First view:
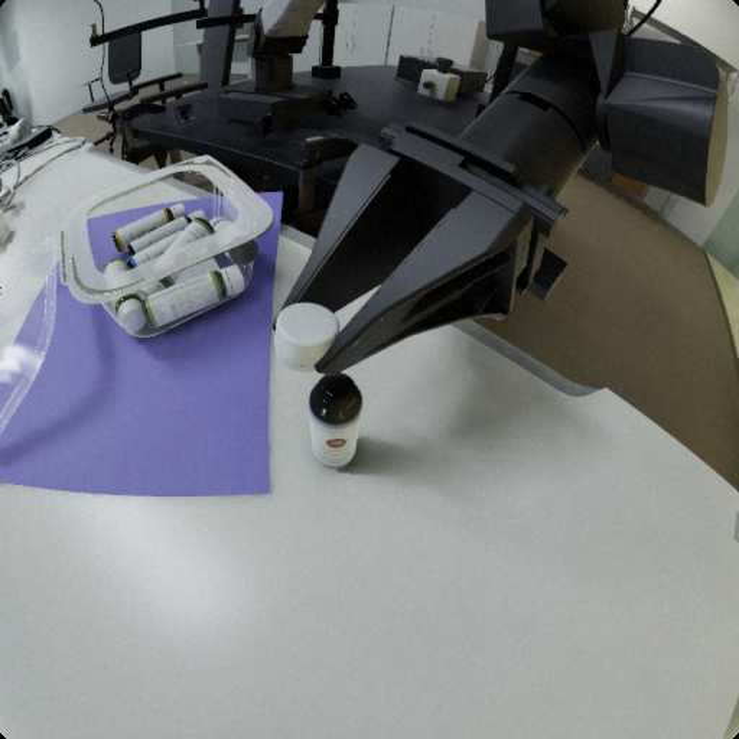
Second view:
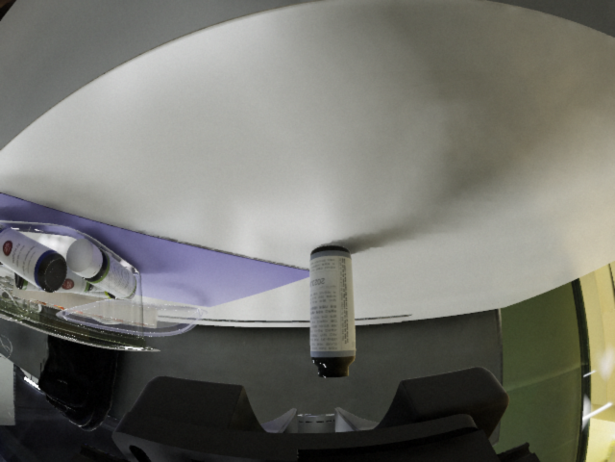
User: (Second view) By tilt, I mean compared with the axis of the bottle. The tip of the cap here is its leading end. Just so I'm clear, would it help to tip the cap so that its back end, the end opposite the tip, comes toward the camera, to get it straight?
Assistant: No
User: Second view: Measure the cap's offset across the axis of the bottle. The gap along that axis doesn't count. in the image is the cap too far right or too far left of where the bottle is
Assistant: too far left
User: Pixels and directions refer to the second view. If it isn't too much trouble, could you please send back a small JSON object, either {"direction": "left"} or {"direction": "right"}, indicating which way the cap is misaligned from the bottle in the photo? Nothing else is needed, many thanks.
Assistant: {"direction": "left"}
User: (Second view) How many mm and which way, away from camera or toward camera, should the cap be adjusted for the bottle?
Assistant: 8 mm toward the camera.
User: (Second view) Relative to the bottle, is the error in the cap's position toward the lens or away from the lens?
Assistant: Away from the lens
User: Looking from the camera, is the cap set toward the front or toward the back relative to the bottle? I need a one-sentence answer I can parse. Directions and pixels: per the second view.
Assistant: It is set toward the back.
